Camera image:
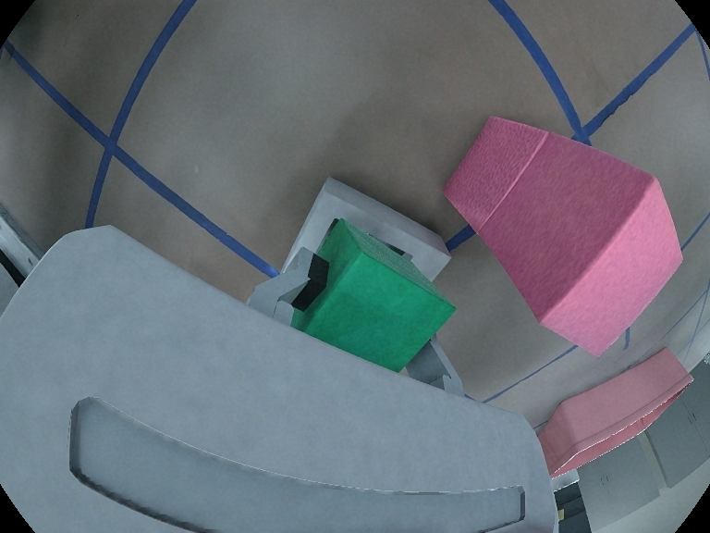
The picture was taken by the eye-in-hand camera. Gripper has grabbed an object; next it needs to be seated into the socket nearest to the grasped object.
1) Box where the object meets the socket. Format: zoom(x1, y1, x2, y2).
zoom(240, 80, 570, 410)
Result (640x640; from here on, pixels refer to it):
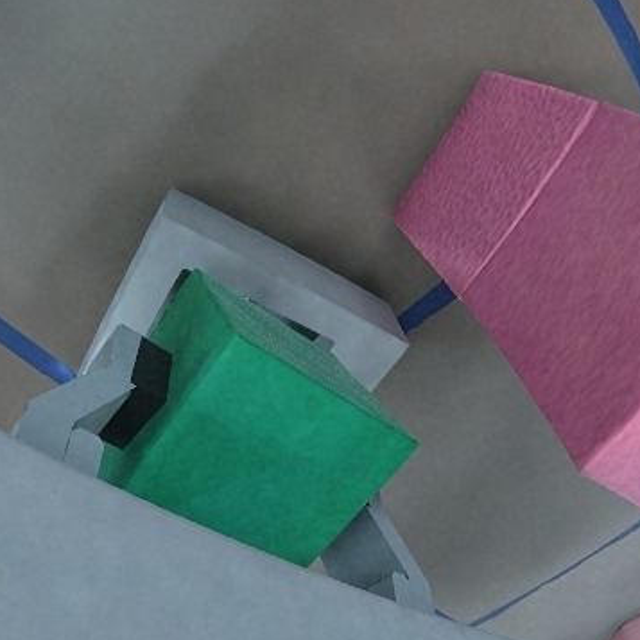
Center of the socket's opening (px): (217, 375)
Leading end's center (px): (215, 390)
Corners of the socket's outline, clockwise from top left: (183, 266), (336, 342), (244, 460), (107, 405)
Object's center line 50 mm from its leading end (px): (249, 498)
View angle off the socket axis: 36°
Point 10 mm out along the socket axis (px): (217, 395)
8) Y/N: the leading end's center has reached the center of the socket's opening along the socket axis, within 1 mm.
No
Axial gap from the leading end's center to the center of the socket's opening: 20.8 mm
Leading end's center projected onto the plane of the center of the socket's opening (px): (215, 348)
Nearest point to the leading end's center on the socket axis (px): (216, 418)
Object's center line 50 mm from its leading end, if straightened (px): (213, 537)
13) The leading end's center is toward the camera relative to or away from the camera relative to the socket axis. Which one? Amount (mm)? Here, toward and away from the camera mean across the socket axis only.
Toward, 10.1 mm
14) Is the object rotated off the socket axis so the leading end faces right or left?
Left
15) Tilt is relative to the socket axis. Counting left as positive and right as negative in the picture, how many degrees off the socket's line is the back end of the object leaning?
-8°
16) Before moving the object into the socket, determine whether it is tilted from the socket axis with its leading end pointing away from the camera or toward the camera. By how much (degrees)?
Away, 12°
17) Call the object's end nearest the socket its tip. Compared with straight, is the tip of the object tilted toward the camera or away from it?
The tip is tilted 12° away from the camera.
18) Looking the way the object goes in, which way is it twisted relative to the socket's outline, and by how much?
Clockwise, 7°
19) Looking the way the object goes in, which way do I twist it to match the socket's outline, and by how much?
Counterclockwise, 7°
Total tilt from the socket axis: 15°
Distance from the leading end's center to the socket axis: 10.1 mm
